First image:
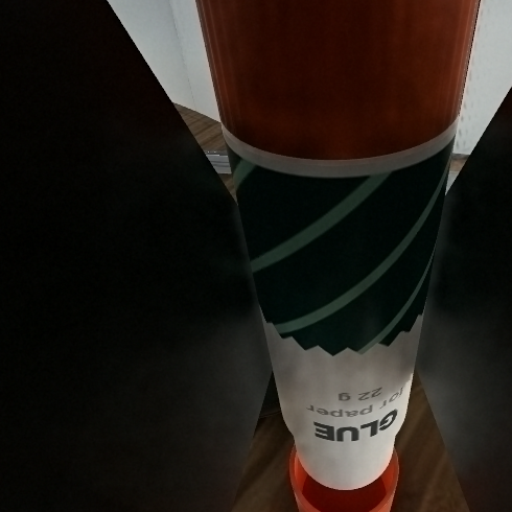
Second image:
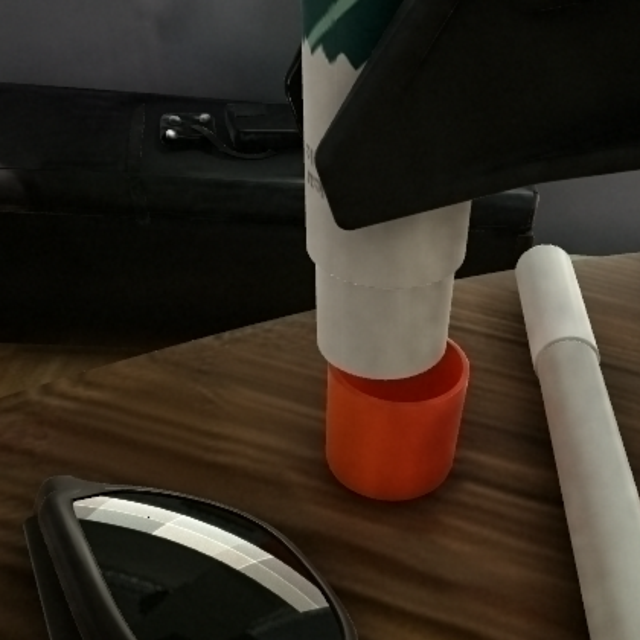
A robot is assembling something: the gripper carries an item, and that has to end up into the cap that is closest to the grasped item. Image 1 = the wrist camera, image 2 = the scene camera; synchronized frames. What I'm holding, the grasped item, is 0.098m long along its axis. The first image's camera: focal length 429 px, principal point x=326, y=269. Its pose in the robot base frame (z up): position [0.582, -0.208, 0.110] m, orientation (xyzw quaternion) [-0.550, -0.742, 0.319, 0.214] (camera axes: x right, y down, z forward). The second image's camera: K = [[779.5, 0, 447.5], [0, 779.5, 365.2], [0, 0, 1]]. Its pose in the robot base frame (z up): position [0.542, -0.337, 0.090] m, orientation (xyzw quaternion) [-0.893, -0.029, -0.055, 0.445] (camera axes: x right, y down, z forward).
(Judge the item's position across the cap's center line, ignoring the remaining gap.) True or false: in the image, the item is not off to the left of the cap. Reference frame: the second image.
False
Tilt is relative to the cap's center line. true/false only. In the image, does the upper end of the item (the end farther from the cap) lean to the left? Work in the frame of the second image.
true
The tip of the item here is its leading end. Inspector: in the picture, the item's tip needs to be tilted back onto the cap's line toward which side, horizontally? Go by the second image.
Left
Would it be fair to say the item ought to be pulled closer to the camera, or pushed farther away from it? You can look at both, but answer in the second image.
pushed
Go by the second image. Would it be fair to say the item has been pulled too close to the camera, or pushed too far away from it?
pulled
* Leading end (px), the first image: x=344, y=438
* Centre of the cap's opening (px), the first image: x=343, y=462
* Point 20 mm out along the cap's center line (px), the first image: x=343, y=425
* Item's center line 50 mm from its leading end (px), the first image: x=341, y=294
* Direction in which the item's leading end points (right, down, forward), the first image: [0.04, 0.73, 0.68]
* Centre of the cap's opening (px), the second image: x=399, y=361
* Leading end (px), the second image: x=382, y=339
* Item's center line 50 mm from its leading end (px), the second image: x=395, y=58
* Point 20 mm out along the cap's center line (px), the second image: x=409, y=269
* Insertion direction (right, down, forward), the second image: [-0.12, 0.79, 0.60]
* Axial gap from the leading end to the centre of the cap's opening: 5.3 mm
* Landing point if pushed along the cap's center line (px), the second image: x=380, y=361
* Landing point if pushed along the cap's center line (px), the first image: x=344, y=447
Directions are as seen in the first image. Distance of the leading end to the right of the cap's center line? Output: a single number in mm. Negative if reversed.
0.2
